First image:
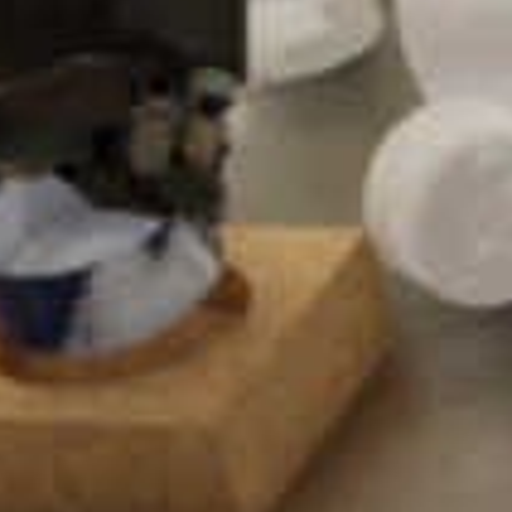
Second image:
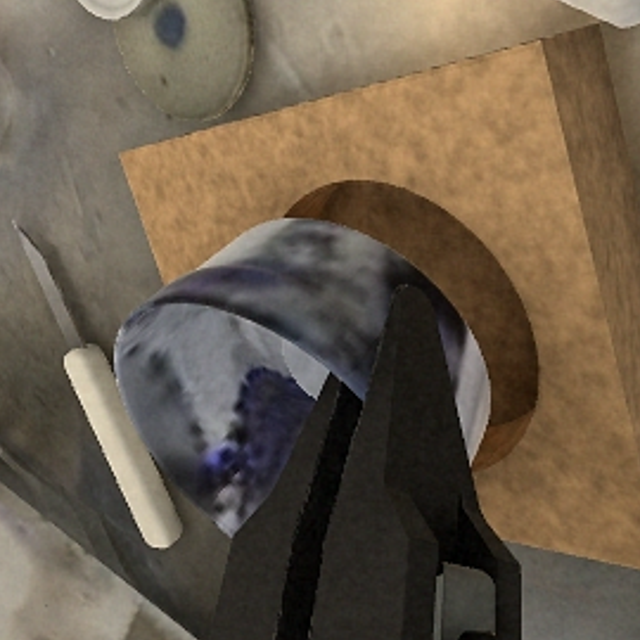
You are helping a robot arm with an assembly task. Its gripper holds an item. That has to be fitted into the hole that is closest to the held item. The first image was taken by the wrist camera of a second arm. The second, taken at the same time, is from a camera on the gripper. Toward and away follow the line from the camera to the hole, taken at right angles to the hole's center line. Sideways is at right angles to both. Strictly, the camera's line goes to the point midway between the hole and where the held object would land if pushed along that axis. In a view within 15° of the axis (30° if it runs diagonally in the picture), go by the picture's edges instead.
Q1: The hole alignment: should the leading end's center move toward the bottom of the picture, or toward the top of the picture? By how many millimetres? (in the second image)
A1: down, 3.0 mm
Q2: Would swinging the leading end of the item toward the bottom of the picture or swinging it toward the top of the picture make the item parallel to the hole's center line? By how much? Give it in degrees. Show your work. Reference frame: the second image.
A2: Leading end at [349, 344]
20 mm back along its center line: [289, 422]
If it were straight, that would be at [278, 403]
The difference has a component of 21.1 px toward the bottom of the picture
At about 6.04 px/mm, that's 21.1 / 6.04 = 3.5 mm
Its rear end leans asin(3.5 / 20) = 10° that way, so its leading end points toward the top of the picture
=> down, 10°
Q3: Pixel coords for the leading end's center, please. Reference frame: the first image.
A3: [105, 281]
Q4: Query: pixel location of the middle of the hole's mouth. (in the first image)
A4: [117, 317]
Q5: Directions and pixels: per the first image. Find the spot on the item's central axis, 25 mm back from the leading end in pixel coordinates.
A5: [69, 203]
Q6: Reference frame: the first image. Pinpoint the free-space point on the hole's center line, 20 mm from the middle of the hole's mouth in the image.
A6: [93, 248]
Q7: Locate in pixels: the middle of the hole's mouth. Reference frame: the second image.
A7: [385, 333]
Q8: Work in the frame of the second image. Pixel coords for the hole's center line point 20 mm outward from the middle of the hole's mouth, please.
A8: [324, 387]
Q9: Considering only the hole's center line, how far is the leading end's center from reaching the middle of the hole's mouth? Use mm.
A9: 9.2 mm
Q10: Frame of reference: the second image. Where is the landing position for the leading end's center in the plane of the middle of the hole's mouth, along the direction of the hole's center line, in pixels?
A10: [376, 322]
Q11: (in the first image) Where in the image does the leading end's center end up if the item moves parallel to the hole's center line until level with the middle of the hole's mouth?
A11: [116, 312]
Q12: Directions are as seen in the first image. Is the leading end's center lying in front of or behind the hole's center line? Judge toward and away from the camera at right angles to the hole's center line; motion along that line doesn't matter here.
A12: behind
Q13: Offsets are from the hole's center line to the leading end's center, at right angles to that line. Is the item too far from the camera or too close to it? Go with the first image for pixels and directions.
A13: Too far from the camera, by 3.0 mm.
